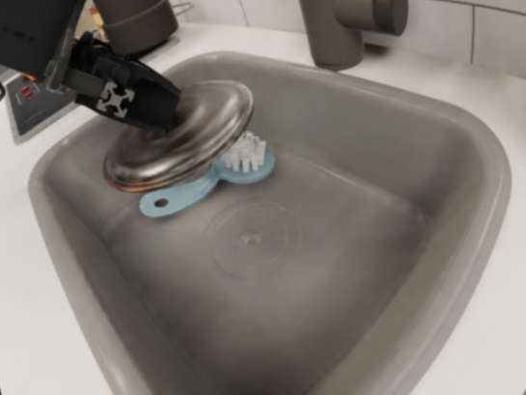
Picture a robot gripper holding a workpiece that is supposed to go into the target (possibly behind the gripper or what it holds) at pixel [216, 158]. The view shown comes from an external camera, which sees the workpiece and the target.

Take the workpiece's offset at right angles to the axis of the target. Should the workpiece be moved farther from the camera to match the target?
No
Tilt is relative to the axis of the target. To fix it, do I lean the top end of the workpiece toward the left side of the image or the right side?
Right side
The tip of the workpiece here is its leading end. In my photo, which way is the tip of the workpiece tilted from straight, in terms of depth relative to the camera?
Toward the camera
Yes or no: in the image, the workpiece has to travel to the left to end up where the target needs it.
No
